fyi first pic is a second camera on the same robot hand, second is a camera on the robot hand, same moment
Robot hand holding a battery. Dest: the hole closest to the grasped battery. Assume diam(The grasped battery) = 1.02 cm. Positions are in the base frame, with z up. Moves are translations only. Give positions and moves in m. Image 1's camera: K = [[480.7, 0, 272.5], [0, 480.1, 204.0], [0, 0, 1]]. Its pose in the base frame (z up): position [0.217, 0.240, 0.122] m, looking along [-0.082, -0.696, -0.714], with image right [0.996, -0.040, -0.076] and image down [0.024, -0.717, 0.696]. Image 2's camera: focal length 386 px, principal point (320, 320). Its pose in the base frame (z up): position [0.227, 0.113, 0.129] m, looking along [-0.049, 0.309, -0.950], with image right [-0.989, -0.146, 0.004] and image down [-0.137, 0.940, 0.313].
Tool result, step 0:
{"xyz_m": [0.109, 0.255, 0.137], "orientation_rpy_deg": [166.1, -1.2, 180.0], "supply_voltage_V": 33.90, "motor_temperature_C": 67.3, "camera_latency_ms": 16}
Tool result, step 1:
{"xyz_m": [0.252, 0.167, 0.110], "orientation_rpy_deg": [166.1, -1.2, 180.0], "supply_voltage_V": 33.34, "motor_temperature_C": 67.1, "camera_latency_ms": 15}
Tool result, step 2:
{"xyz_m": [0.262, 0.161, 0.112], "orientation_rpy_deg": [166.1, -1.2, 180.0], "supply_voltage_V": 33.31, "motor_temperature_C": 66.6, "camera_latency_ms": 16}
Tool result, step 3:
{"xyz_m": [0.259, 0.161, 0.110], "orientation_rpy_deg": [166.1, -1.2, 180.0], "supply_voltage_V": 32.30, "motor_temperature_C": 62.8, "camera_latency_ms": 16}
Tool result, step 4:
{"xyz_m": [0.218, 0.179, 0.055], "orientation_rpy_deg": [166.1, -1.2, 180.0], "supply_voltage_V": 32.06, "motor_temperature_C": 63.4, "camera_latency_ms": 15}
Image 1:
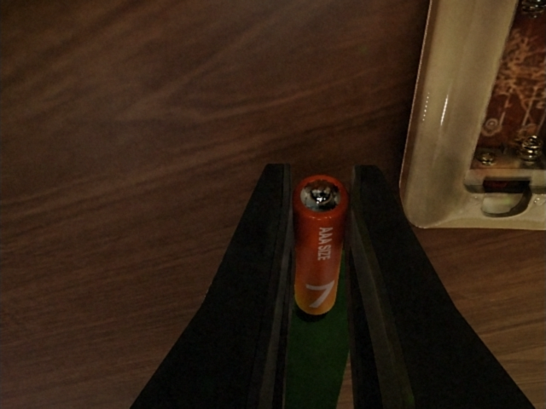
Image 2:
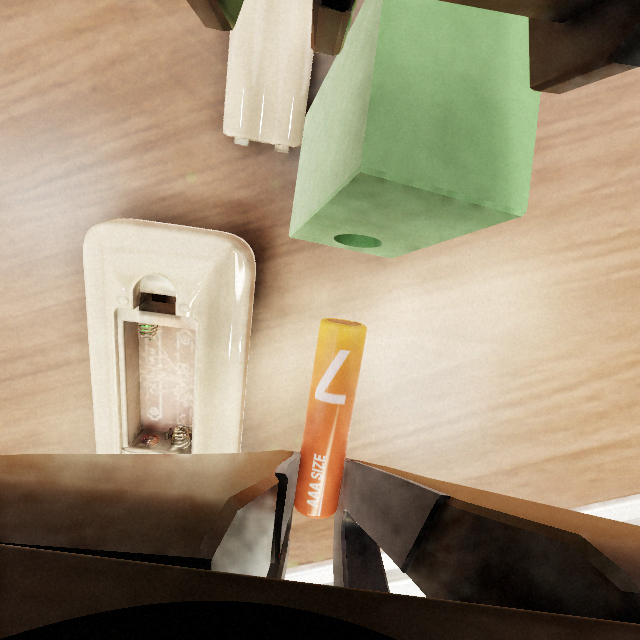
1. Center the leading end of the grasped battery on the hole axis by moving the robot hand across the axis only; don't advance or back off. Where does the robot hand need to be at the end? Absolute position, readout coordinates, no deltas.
[0.217, 0.180, 0.052]
